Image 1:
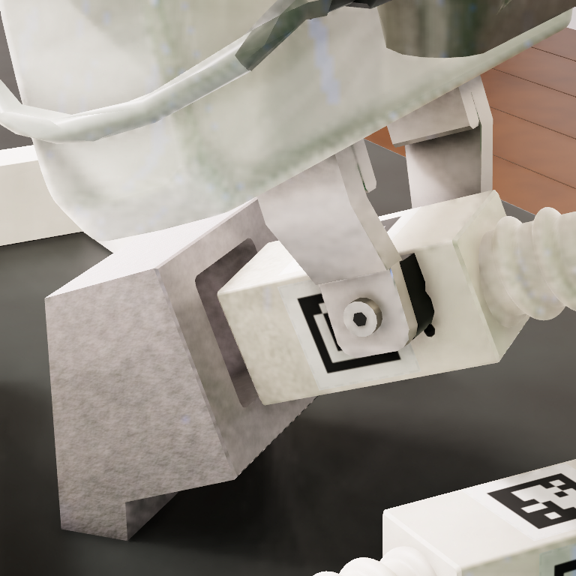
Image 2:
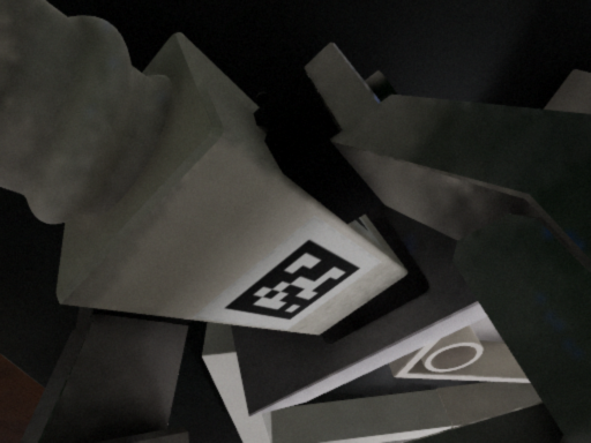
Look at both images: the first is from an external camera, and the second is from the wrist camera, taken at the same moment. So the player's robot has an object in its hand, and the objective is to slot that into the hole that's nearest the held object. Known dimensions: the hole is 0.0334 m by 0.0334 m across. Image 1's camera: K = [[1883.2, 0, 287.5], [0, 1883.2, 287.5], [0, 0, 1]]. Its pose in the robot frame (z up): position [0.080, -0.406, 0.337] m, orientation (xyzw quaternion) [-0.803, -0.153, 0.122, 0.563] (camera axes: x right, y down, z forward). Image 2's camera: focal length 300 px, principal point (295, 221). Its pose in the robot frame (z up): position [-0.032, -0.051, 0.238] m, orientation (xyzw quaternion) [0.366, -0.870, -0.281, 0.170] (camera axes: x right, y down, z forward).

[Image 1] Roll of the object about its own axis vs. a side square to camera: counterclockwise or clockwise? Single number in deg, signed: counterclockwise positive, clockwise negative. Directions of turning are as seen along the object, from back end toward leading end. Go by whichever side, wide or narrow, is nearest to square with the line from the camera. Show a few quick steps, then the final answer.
Across its leading end, its midline runs from (241, 267) to (286, 378)
Square to the camera, that would run from (251, 261) to (277, 384)
So it's rolled about 20° counterclockwise
Answer: +20

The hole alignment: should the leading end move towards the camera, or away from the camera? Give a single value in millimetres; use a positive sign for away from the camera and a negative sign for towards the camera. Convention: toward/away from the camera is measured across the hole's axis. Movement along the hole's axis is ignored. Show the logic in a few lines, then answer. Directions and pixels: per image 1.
Image 1: leading end at (264, 323), hole at (247, 320)
Image 2: leading end at (335, 261), hole at (348, 266)
Let g be the gap along the axis, d the offset away from image 1's camera, and s the offset downward in image 1
s ≈ 1.5 mm
In image 1 it looks 3.8 mm out along the axis: 0.87 g + 0.48 d = 3.8
In image 2 it looks 0.2 mm across the axis (down is positive): 0.61 d - 0.79 s = 0.2
Solving: g = 3.1 mm, d = 2.3 mm
Answer: -2.3

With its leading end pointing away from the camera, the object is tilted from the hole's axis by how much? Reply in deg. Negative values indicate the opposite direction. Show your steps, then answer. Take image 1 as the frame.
Leading end at (264, 323)
50 mm back along its center line: (449, 284)
If it were straight, that would be at (452, 276)
The difference has a component of 4.3 px towards the camera
At about 1.71 px/mm, that's 4.3 / 1.71 = 2.5 mm
Its back end leans asin(2.5 / 50) = 3° that way, so its leading end points away from the camera
Answer: +3

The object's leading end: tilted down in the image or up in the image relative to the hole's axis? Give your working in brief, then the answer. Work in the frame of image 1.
Leading end at (264, 323)
50 mm back along its center line: (449, 284)
If it were straight, that would be at (452, 276)
The difference has a component of 7.1 px down in the image
At about 4.42 px/mm, that's 7.1 / 4.42 = 1.6 mm
Its back end leans asin(1.6 / 50) = 2° that way, so its leading end points up in the image
Answer: Up

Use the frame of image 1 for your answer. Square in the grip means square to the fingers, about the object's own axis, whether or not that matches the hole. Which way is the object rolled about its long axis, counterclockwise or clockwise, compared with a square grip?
Counterclockwise

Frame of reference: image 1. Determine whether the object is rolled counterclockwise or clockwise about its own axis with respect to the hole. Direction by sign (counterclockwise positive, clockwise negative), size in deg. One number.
+5

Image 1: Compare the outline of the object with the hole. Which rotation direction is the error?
Counterclockwise

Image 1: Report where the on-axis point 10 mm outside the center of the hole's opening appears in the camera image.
(283, 311)

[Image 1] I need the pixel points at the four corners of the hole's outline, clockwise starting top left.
(192, 278), (251, 235), (297, 360), (242, 410)

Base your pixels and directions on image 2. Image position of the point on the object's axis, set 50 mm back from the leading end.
(196, 188)

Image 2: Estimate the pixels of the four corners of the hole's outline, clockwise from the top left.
(290, 250), (370, 191), (432, 288), (326, 346)

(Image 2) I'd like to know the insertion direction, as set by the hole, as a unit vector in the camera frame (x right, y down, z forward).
[0.60, 0.30, 0.74]

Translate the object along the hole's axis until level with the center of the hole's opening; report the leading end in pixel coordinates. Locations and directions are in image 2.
(341, 263)

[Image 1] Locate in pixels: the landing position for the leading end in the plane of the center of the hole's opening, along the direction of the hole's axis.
(253, 325)
